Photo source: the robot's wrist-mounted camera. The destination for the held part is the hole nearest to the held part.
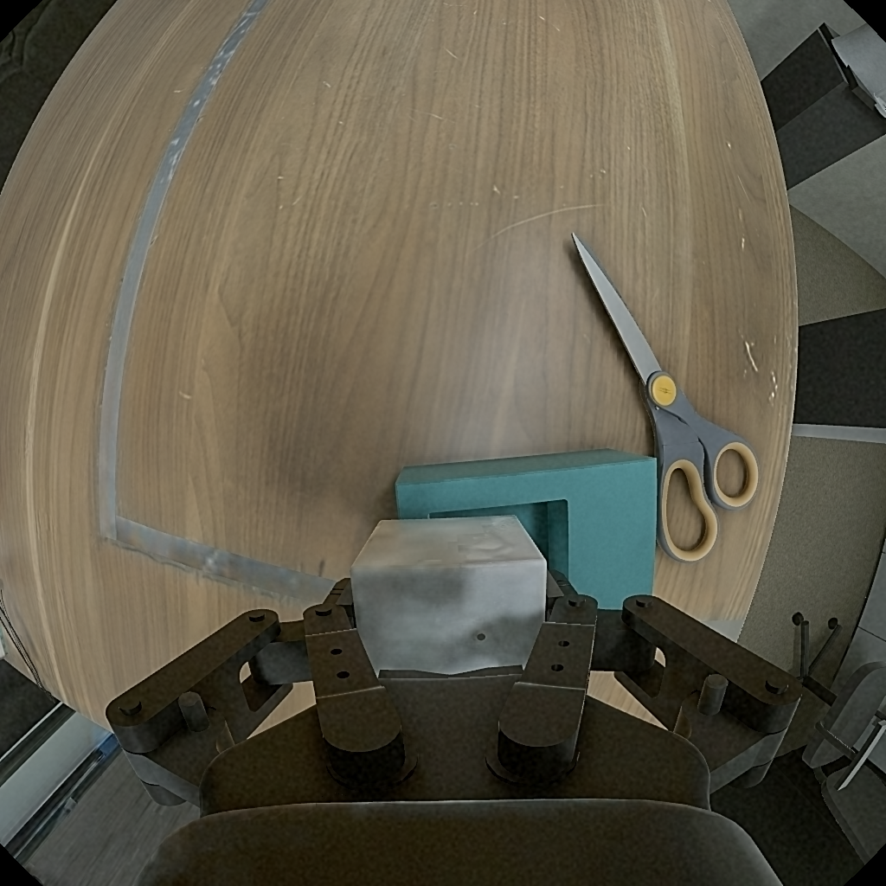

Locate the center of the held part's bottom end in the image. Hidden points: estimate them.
[450, 580]
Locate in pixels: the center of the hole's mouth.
[502, 572]
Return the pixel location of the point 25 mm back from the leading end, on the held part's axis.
[450, 608]
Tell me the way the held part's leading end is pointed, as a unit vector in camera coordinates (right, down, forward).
[0.01, -0.07, 1.00]
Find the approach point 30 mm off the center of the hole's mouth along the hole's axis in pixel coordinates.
[517, 604]
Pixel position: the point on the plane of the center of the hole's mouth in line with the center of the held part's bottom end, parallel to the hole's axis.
[449, 578]
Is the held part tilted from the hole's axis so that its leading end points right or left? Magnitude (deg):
2 degrees right
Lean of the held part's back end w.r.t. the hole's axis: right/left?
left
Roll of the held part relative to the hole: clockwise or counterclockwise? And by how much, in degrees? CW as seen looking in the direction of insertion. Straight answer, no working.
2 degrees clockwise
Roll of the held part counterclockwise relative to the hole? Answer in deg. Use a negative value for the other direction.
-2
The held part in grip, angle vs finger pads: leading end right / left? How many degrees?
0 degrees
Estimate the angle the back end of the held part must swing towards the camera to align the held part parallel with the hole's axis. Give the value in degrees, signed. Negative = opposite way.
-1
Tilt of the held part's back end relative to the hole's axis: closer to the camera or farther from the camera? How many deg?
1 degree closer
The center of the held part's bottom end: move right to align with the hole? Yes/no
yes
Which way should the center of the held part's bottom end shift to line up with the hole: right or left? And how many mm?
21.6 mm right
